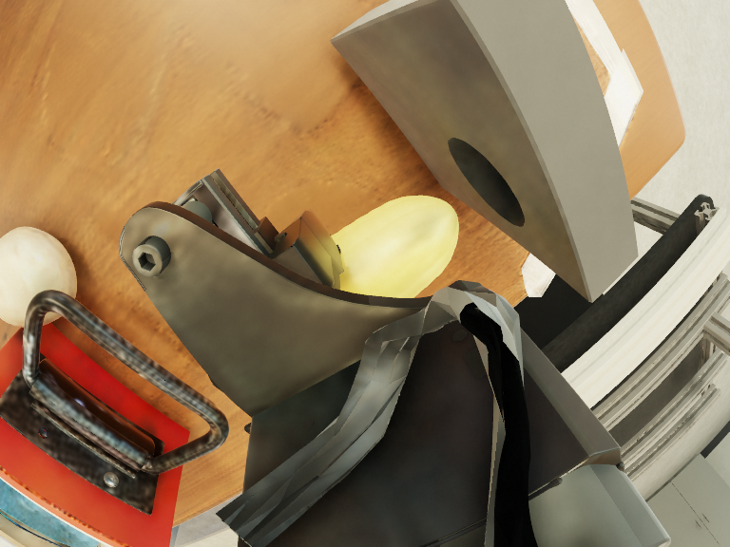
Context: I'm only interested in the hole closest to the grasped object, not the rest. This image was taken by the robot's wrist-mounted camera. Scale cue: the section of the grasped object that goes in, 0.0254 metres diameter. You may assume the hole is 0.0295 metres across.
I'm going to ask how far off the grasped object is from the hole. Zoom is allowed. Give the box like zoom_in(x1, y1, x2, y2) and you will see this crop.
zoom_in(330, 110, 580, 360)
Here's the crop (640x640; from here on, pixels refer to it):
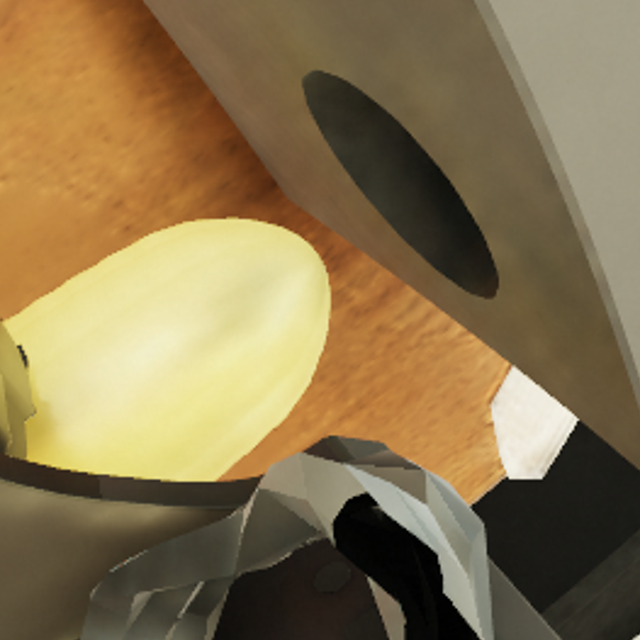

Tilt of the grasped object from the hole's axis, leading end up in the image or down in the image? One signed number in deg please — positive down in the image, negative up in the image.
3

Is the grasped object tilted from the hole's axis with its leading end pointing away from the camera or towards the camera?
Away

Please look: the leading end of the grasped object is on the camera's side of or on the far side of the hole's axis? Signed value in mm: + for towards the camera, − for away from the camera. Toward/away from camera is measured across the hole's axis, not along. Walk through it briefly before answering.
Leading end at (315, 253), hole at (398, 186)
Gap along the axis ≈ 9.1 mm
Pushed straight in, it lands at (372, 204)
Its miss has a component of 32.3 px away from the camera
Scale that way ≈ 2.17 px/mm
Offset = 32.3 / 2.17 = 14.9 mm
Final answer: -14.9
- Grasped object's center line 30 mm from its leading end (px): (110, 405)
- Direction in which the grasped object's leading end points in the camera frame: [0.80, -0.59, -0.11]
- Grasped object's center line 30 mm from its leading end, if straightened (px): (121, 416)
